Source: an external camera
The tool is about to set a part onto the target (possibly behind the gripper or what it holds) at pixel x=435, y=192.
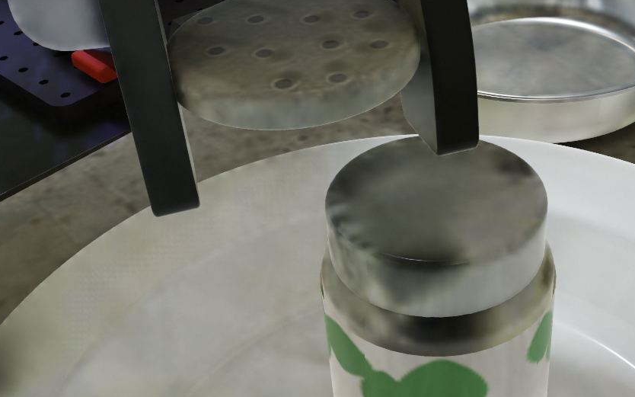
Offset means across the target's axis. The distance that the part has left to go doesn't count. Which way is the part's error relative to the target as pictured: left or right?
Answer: Left

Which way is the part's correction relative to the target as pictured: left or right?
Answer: Right

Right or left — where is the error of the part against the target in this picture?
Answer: Left

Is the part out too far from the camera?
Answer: No

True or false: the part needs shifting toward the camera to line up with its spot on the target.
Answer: False
